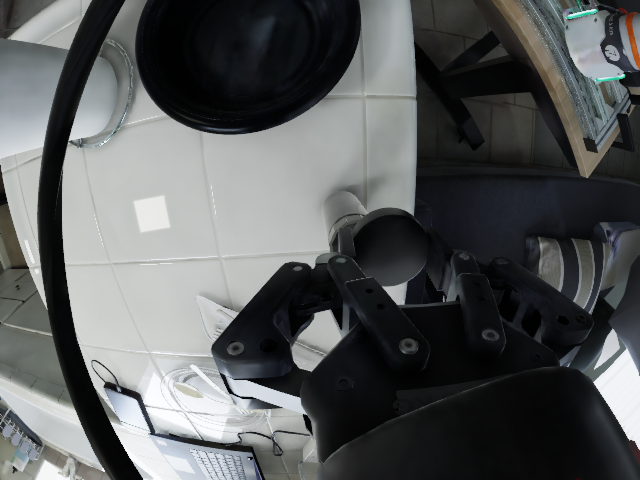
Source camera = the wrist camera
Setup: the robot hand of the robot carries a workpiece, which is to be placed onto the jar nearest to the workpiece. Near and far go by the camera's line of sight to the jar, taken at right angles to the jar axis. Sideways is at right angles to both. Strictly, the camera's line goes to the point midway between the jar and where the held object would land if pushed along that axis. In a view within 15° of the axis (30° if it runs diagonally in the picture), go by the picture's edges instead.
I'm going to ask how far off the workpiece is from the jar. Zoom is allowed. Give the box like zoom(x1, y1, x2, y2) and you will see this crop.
zoom(320, 150, 490, 320)
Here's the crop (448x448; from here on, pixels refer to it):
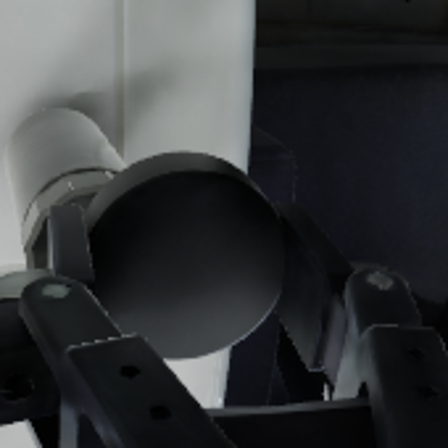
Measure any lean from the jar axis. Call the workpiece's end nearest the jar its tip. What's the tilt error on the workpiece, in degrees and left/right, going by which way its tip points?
7° right
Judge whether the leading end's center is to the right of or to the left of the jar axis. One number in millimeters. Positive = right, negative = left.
17.6
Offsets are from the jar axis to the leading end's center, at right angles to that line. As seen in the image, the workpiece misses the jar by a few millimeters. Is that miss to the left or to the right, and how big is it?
To the right, 17.6 mm
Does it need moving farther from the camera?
Yes.
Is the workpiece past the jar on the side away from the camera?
No
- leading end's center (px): [177, 246]
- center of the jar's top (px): [98, 254]
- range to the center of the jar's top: 19.6 cm
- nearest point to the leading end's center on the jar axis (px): [121, 305]
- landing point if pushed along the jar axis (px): [146, 202]
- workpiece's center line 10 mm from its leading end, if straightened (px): [189, 265]
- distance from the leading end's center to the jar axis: 18.7 mm
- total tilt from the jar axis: 7°
